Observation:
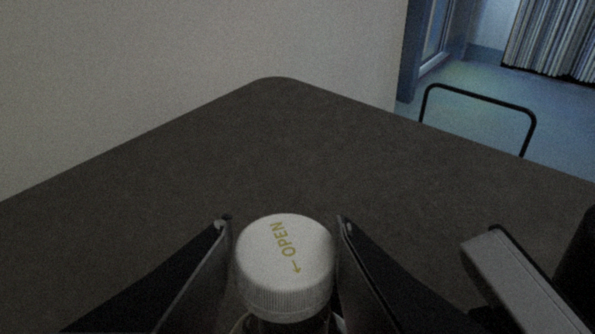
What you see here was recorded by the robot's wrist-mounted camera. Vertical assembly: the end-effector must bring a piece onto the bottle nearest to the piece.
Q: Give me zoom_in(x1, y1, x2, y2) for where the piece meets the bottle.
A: zoom_in(220, 174, 380, 334)
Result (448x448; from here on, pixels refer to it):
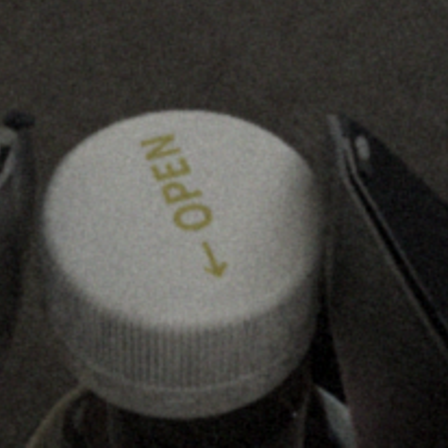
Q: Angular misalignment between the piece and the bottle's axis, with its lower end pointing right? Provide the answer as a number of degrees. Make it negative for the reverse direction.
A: 0.3
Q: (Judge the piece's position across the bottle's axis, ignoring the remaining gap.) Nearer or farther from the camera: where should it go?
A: farther
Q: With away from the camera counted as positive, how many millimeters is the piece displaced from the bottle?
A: -2 mm
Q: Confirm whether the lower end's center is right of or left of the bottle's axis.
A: Left
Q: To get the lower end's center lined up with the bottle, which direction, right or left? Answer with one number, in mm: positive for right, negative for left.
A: 3
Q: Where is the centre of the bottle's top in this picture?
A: (209, 360)
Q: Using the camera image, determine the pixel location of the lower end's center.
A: (182, 297)
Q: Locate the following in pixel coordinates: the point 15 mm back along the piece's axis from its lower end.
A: (182, 204)
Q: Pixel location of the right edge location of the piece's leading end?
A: (318, 300)
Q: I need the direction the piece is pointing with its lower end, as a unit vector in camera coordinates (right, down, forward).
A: [-0.02, 0.80, 0.60]
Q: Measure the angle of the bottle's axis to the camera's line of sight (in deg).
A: 34.9 degrees
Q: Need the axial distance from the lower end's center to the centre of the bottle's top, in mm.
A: 15 mm
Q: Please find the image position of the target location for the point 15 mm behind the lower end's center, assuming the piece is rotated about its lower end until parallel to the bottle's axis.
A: (183, 204)
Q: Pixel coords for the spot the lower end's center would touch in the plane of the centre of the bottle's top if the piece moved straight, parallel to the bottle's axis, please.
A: (181, 376)
